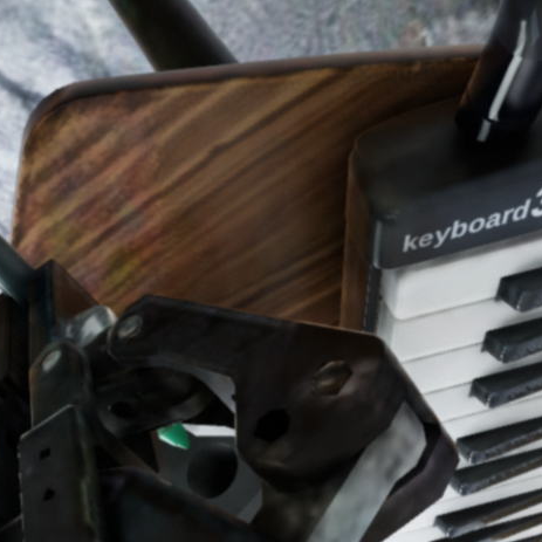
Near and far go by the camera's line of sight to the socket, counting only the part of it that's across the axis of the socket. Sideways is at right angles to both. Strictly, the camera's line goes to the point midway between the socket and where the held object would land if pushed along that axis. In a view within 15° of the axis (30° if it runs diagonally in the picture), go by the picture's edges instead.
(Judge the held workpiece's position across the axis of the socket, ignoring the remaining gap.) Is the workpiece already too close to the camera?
No
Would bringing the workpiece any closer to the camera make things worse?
No
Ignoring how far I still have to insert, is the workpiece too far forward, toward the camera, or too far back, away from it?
It's too far back.
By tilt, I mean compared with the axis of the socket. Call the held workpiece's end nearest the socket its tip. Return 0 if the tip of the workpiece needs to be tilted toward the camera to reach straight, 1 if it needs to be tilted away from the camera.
1
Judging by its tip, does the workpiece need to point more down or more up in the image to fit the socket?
up
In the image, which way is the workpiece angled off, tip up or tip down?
Tip down
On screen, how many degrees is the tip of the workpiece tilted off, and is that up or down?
9°, down
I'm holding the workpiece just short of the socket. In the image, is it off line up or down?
up
